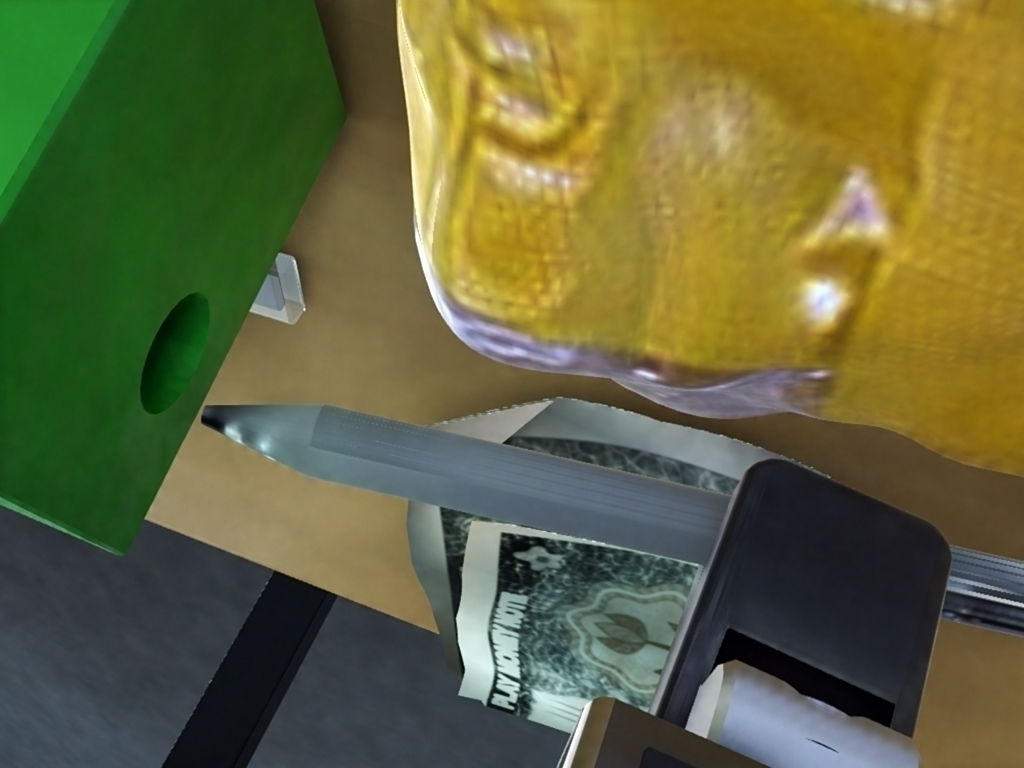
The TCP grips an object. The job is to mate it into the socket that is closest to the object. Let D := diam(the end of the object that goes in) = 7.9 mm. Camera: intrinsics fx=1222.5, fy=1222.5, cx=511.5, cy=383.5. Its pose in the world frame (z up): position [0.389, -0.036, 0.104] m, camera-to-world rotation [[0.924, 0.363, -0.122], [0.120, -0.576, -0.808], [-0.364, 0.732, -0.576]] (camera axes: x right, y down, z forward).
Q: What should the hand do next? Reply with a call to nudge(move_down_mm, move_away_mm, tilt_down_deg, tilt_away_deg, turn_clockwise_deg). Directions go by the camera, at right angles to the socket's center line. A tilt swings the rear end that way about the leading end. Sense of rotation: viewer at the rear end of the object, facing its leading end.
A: nudge(-4.7, 0.2, 10, -6, 0)
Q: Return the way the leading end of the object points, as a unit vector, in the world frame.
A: [-0.98, 0.00, 0.20]
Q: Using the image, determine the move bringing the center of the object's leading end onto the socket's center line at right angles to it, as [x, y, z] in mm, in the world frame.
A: [0.0, 2.2, -4.2]
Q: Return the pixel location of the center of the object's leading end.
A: x=203, y=414
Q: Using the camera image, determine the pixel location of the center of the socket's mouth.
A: x=176, y=354
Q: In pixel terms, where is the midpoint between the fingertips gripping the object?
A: x=821, y=535
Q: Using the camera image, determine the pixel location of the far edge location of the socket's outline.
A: x=198, y=364
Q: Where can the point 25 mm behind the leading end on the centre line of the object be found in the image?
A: x=440, y=466
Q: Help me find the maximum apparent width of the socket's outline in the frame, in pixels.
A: 132 px
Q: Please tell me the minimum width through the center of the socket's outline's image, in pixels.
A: 51 px
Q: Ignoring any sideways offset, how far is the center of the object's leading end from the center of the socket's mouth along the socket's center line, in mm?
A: 5 mm
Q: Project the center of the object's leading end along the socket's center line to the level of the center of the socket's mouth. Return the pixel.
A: x=157, y=395
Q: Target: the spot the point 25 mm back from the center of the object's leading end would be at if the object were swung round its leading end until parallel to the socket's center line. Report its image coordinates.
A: x=425, y=505
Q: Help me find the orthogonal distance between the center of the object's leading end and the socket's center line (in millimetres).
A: 5 mm
